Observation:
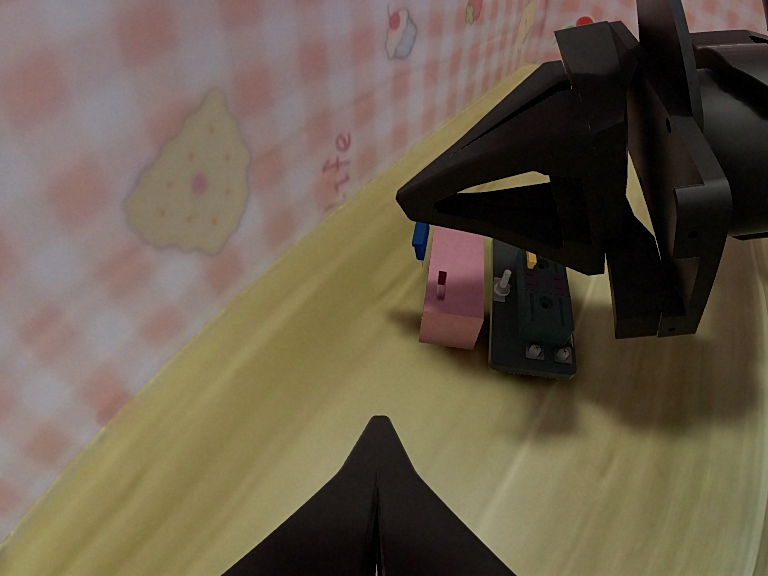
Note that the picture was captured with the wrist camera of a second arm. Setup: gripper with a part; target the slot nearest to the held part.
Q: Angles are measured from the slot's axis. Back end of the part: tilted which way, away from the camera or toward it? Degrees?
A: Toward the camera, 8°

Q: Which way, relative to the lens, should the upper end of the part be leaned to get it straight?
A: Away from the lens

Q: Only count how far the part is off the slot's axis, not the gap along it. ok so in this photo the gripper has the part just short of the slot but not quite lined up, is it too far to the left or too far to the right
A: too far to the left

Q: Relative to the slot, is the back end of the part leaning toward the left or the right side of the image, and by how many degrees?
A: Toward the left side, 10 degrees

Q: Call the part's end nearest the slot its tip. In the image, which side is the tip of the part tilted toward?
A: Right

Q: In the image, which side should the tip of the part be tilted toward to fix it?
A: Left

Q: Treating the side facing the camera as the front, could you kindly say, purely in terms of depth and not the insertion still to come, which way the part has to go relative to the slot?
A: Toward the back

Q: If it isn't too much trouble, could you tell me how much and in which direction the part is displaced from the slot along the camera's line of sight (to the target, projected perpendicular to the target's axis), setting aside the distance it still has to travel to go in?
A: 7.8 mm toward the camera

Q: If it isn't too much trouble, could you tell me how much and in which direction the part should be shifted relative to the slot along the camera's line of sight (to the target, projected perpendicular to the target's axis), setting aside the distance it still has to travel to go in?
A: 7.8 mm away from the camera
